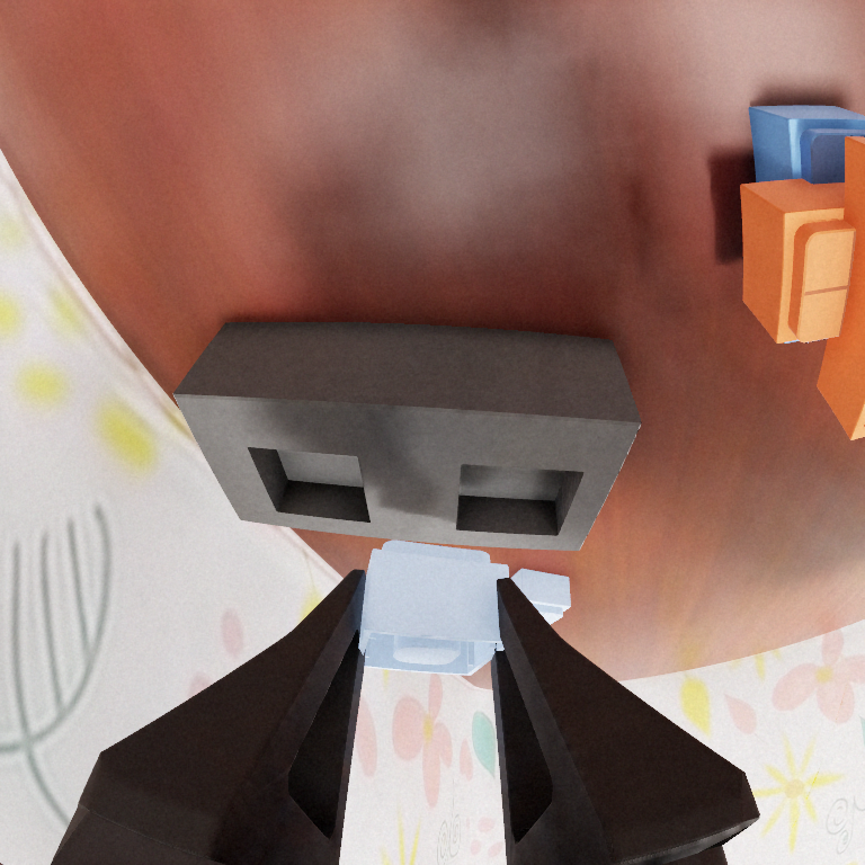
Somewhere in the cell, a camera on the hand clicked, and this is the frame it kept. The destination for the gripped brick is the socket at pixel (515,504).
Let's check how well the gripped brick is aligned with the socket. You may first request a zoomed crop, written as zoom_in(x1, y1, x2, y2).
zoom_in(230, 290, 650, 710)
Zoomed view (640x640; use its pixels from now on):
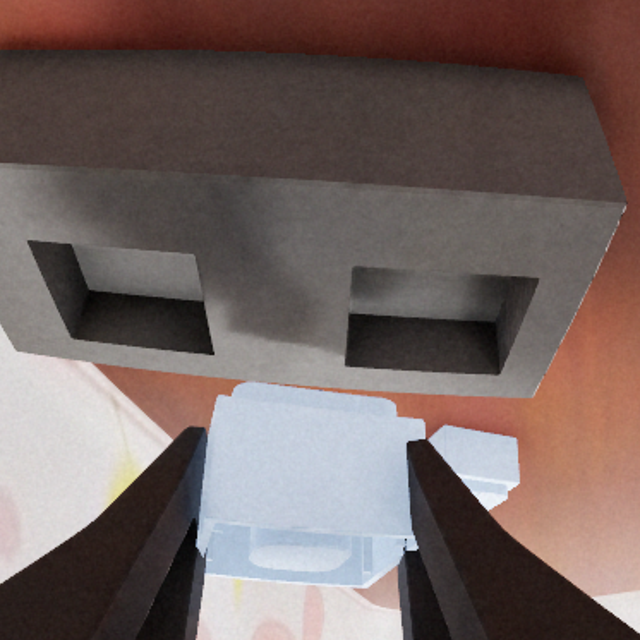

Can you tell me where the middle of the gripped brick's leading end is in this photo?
(302, 426)

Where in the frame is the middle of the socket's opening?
(434, 327)

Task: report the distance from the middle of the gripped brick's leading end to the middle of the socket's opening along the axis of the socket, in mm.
25.0

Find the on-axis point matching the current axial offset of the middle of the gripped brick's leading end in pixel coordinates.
(436, 442)

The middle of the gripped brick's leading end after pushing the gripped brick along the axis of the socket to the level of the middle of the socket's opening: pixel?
(315, 309)

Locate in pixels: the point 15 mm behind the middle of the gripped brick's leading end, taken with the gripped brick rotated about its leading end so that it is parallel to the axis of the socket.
(293, 507)

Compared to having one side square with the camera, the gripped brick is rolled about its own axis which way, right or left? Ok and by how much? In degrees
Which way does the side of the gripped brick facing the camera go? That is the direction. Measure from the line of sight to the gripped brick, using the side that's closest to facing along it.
12° right

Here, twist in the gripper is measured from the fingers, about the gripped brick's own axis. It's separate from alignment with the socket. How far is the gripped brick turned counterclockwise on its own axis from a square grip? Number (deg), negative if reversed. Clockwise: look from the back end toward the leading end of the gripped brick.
-13

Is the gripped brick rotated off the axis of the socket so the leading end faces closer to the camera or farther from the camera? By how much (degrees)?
1° farther

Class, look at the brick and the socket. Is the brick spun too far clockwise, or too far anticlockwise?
clockwise

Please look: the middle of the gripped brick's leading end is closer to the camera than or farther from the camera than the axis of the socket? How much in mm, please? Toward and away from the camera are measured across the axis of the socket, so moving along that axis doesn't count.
4.5 mm closer

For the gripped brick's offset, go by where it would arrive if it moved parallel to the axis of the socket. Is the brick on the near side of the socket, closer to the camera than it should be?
Yes
